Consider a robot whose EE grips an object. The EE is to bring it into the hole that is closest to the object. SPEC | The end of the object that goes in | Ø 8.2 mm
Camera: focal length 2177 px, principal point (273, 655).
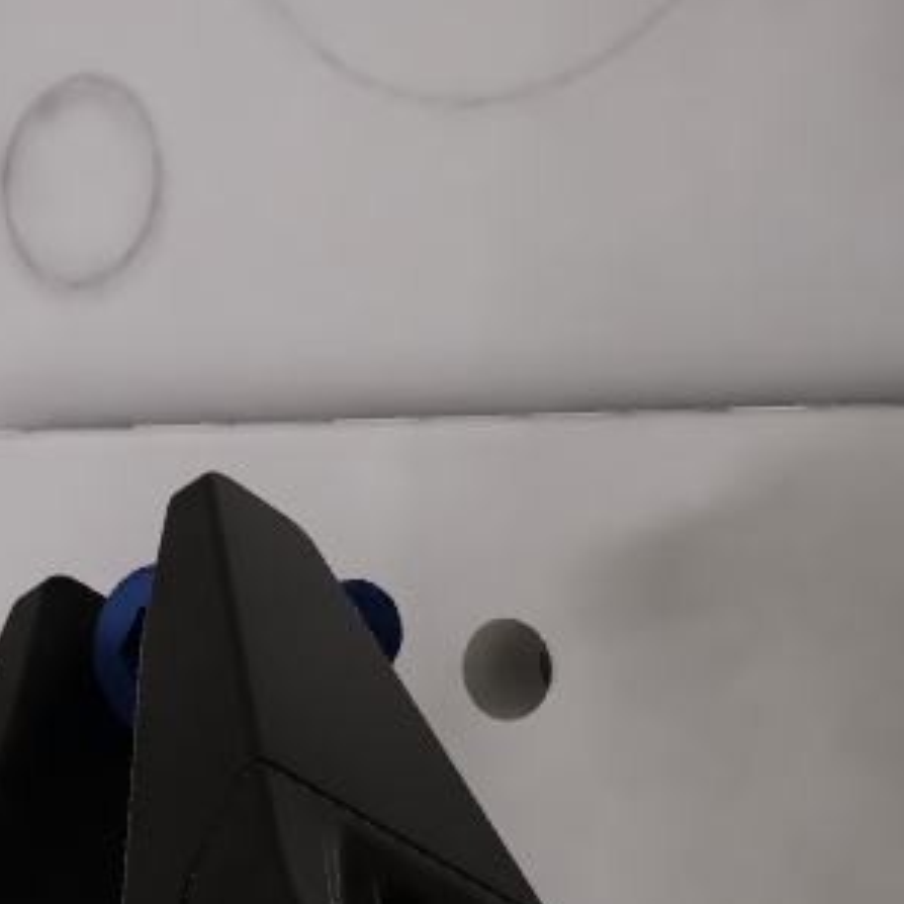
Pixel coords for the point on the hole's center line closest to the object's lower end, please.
(366, 683)
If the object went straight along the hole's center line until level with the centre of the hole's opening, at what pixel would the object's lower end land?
(498, 619)
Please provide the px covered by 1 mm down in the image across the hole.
11.2
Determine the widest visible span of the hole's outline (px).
101 px
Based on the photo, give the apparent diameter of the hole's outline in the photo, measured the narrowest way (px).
87 px
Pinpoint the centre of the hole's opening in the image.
(505, 669)
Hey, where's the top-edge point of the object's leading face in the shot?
(354, 578)
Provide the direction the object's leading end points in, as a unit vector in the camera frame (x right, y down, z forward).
[0.53, -0.07, 0.84]
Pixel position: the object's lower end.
(359, 629)
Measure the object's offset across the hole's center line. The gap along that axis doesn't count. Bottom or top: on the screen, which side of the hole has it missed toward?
top
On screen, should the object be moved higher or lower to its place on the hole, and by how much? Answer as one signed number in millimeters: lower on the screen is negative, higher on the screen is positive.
-4.5 mm
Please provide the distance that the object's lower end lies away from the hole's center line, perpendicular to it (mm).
4.5 mm
